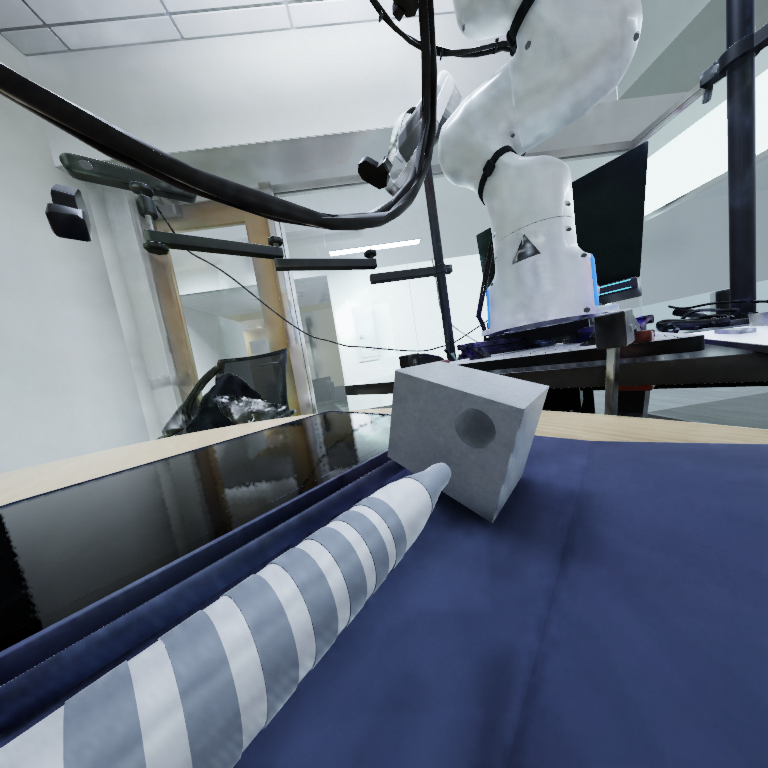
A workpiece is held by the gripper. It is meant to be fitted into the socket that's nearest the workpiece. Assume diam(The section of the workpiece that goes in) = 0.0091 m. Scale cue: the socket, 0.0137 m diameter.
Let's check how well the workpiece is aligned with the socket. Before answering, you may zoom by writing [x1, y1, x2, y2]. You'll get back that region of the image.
[310, 340, 570, 600]
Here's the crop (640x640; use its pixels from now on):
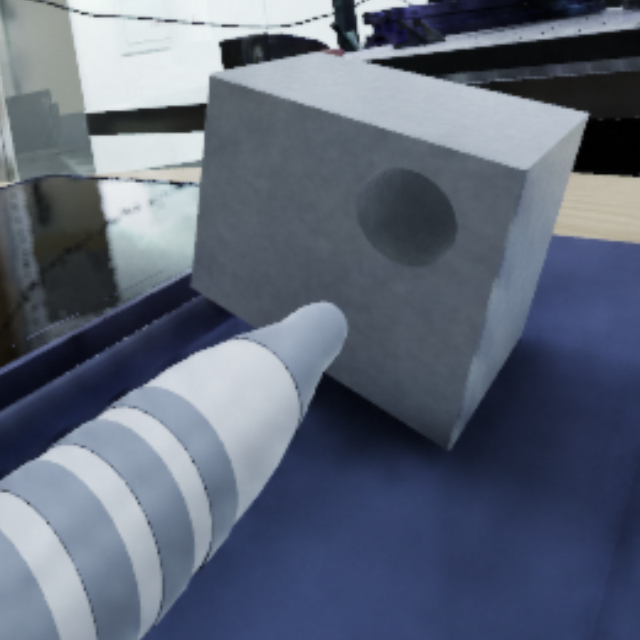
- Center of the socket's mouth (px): (403, 217)
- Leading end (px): (329, 320)
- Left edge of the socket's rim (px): (356, 203)
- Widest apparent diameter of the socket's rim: 110 px
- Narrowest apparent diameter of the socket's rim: 88 px
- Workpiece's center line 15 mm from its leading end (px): (248, 394)
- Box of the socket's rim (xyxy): [356, 168, 456, 266]
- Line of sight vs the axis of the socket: 31°
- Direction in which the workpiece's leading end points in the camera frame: [0.59, -0.05, 0.81]
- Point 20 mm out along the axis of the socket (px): (327, 273)
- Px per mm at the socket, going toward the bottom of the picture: 6.9
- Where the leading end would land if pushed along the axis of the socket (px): (447, 221)

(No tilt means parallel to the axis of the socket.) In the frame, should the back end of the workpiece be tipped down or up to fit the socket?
down

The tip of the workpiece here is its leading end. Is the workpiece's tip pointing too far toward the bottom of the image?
Yes

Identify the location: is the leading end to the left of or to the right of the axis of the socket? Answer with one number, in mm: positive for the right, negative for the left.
5.6

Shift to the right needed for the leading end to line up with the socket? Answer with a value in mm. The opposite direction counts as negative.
-5.6
